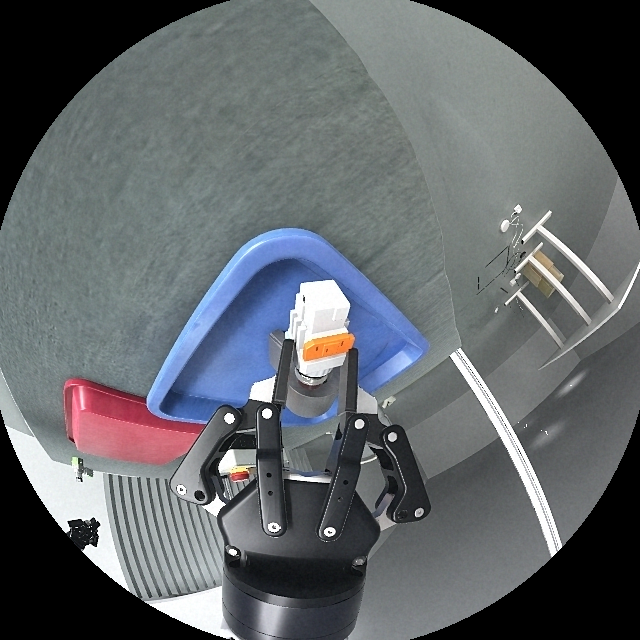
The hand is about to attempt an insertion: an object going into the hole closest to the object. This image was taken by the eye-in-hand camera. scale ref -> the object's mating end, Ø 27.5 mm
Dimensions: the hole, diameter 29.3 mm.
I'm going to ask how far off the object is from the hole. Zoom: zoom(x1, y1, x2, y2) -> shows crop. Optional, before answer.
zoom(200, 240, 390, 430)
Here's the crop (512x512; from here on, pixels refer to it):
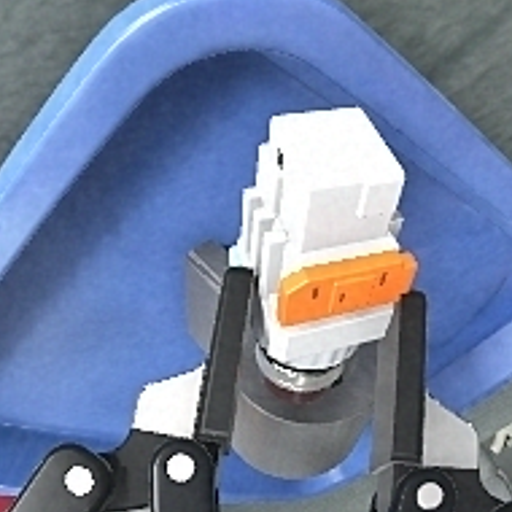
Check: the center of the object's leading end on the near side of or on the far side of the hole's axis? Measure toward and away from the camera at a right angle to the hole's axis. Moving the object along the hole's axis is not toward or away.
Near side
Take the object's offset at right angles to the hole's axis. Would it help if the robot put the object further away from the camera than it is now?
Yes
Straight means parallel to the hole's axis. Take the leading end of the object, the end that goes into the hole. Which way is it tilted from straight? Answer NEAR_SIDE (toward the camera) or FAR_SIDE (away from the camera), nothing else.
NEAR_SIDE
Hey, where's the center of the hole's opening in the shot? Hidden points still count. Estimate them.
(309, 347)
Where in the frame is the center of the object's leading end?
(297, 372)
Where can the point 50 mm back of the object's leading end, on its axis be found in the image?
(320, 255)
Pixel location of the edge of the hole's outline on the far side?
(318, 307)
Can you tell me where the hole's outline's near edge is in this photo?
(298, 390)
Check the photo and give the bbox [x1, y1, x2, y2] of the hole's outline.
[259, 306, 358, 391]
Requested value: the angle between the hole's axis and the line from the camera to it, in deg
32°
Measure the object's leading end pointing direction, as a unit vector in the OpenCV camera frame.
[-0.13, 0.71, 0.69]
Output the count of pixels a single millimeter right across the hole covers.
3.4
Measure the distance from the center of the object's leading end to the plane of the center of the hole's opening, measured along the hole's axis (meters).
0.0017 m
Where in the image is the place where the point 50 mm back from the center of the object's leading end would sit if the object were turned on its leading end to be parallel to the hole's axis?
(323, 262)
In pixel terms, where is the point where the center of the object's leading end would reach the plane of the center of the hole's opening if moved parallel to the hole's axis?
(296, 375)
